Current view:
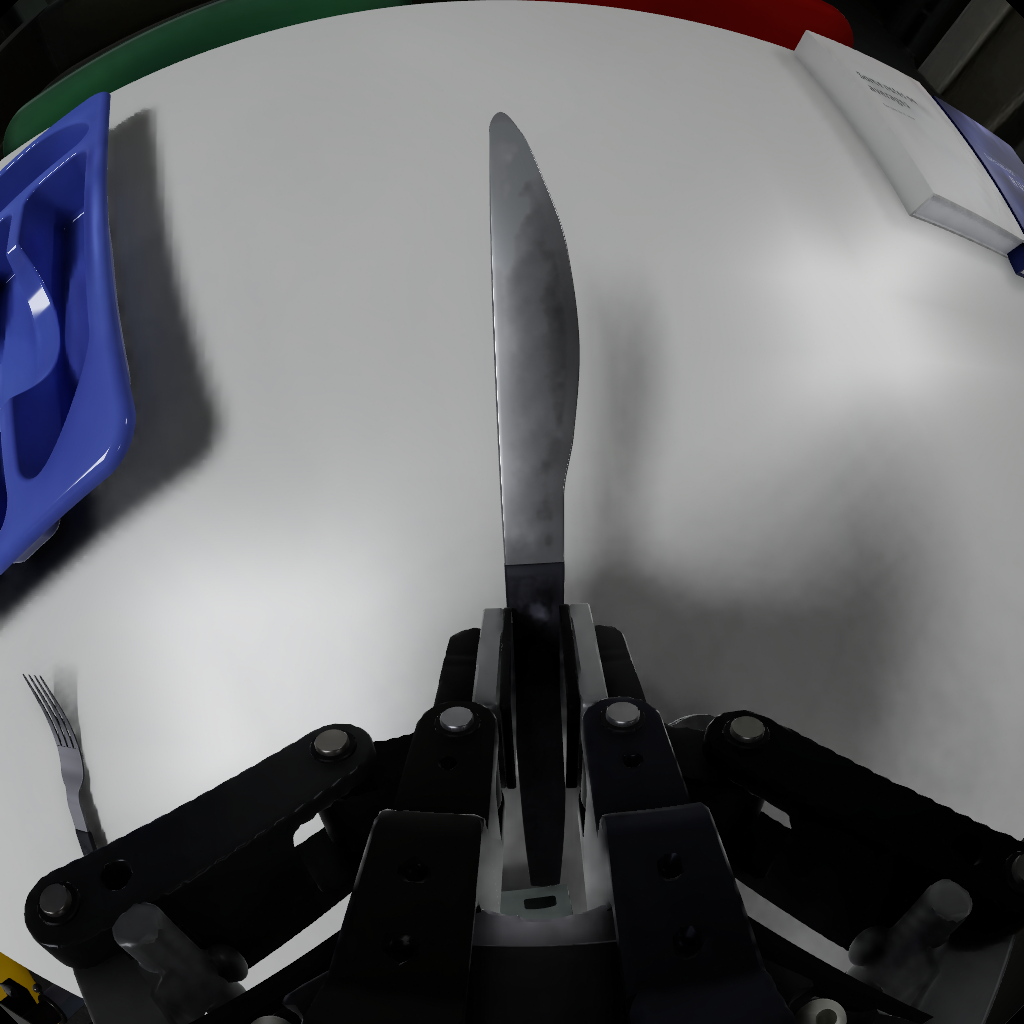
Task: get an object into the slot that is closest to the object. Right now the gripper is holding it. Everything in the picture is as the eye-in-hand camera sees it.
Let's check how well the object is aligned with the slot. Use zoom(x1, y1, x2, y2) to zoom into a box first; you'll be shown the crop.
zoom(460, 810, 610, 960)
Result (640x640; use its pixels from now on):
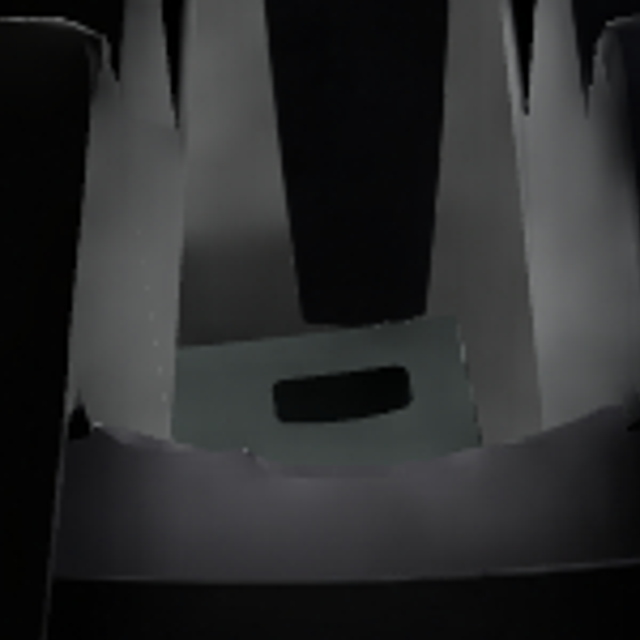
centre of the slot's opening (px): (342,396)

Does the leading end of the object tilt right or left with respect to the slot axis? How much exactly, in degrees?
left, 0.4 degrees
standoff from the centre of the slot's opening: 26 mm
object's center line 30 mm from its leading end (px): (359,76)
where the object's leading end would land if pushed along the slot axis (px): (366,435)

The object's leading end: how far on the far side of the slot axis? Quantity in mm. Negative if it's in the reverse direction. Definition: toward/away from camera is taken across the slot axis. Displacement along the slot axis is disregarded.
-4

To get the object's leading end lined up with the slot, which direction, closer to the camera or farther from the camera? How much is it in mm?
farther, 4 mm
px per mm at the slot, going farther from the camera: 9.5
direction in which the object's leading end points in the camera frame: [0.05, 0.98, 0.18]

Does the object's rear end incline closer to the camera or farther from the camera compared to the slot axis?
farther

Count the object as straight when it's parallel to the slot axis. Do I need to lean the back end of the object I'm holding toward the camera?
Yes.
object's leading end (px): (363,315)
